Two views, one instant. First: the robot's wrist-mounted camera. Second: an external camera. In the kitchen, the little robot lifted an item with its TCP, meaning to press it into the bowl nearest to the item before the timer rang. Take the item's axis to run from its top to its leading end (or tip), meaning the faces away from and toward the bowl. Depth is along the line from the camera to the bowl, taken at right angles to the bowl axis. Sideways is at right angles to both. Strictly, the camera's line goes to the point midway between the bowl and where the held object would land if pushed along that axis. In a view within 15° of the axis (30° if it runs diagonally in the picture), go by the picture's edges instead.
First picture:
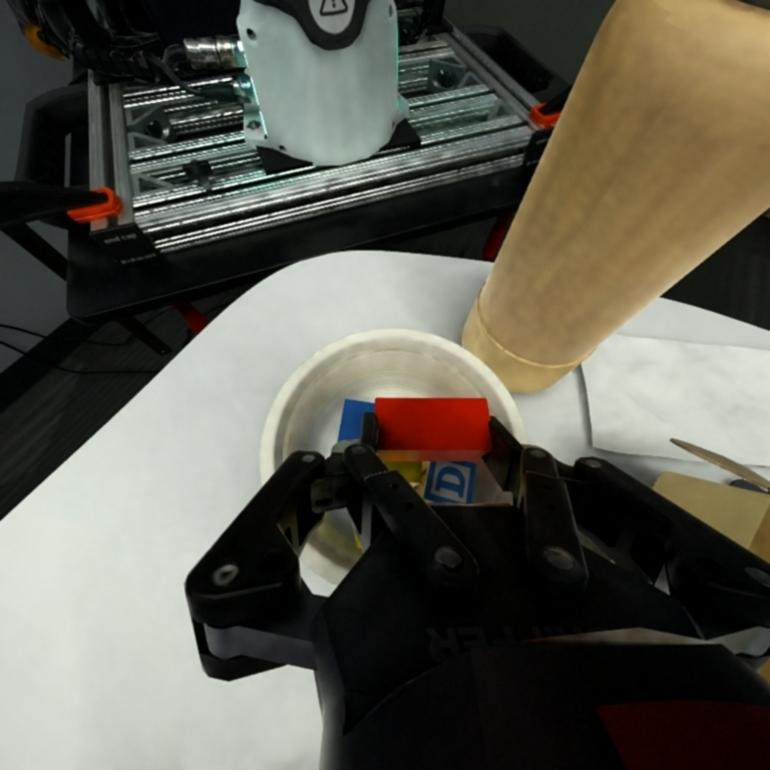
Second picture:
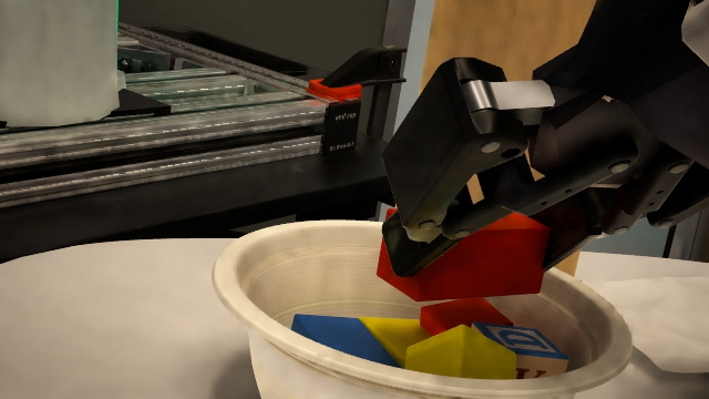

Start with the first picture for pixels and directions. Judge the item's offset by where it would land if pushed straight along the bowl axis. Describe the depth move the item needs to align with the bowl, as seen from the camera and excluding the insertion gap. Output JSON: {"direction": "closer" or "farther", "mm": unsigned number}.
{"direction": "closer", "mm": 7.4}

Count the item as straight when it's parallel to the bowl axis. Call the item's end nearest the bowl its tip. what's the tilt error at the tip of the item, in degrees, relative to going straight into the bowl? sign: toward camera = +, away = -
+2.1°

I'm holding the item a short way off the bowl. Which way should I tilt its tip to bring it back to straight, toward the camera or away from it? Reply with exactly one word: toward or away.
away

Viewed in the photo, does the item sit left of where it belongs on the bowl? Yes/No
No

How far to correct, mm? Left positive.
15.3 mm
